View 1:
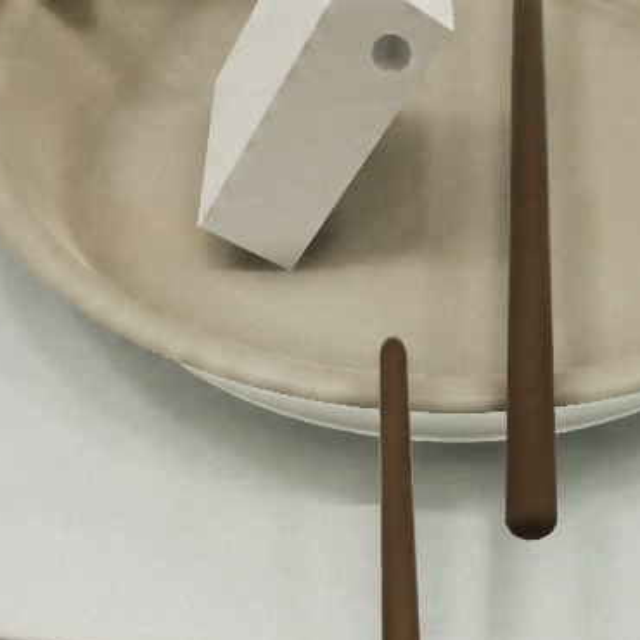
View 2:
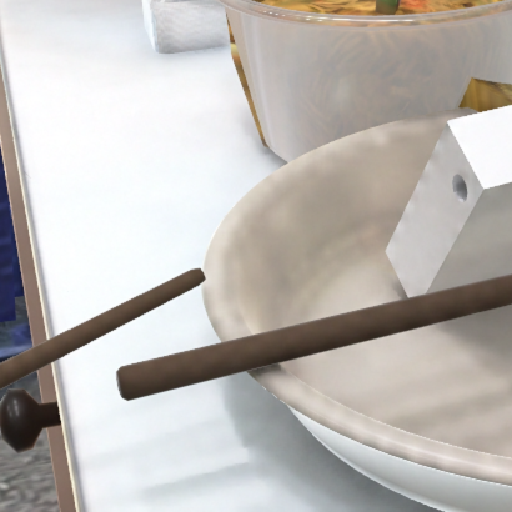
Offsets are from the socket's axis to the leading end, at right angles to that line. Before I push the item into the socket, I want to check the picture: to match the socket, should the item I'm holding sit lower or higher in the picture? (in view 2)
higher

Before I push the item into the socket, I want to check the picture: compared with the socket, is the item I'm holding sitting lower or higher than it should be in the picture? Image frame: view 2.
lower

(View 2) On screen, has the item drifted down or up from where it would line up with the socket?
Down

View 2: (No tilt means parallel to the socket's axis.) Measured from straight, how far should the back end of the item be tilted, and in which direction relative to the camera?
6°, toward the camera

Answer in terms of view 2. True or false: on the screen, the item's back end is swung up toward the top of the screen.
False

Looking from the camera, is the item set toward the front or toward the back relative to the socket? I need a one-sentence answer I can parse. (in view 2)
It is set toward the back.

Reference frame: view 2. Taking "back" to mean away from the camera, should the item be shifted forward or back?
forward

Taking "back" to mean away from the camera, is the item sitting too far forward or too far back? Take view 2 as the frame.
too far back
